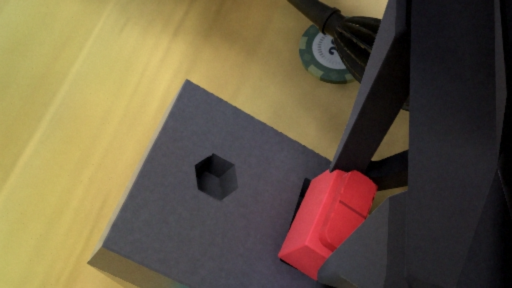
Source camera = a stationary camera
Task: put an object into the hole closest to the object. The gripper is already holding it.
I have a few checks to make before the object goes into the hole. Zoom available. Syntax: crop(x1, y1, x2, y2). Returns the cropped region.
crop(230, 108, 410, 288)
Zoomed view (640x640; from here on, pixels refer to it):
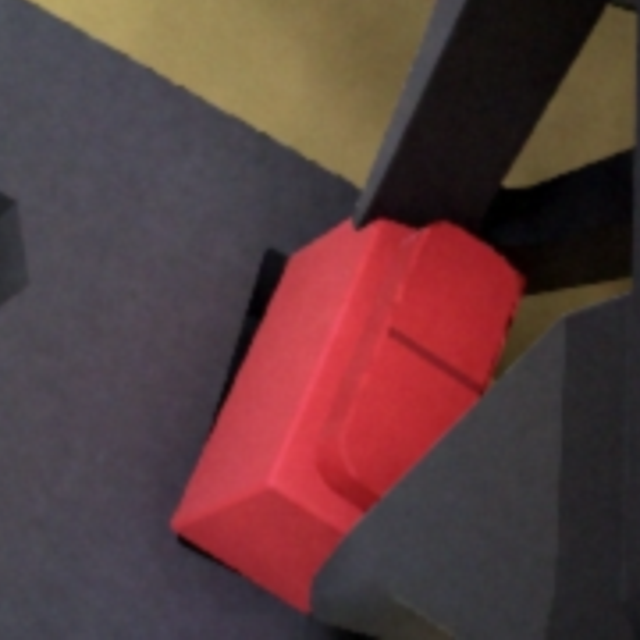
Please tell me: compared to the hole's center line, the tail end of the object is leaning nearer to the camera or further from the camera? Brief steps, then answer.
If it were straight, the object would be seen about 35° from end-on
It's seen about 32° from end-on
Its tail end leans 35 - 32 = 3° nearer to the camera, so its leading end points further from the camera
Answer: Nearer
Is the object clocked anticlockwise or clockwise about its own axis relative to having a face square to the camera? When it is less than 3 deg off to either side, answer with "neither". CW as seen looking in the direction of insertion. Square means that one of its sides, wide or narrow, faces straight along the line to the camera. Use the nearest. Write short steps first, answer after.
Across its leading end, its midline runs from (232, 384) to (365, 469)
Square to the camera, that would run from (262, 353) to (337, 502)
So it's rolled about 36° anticlockwise
Answer: Anticlockwise
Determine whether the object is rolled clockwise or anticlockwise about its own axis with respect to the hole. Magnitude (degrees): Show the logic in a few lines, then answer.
Across its leading end, its midline runs from (232, 384) to (365, 469)
Matched to the hole, that would run from (229, 392) to (368, 461)
So it's rolled about 6° clockwise
Answer: Clockwise, 6 deg
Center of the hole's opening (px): (294, 424)
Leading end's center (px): (299, 427)
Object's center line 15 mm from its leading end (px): (380, 387)
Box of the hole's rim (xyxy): [175, 245, 401, 616]
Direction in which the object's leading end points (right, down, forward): [-0.38, 0.37, 0.85]
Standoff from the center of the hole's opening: 2.0 mm
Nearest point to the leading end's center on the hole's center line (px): (305, 419)
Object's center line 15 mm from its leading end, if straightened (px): (387, 386)
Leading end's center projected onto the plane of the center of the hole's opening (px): (289, 432)
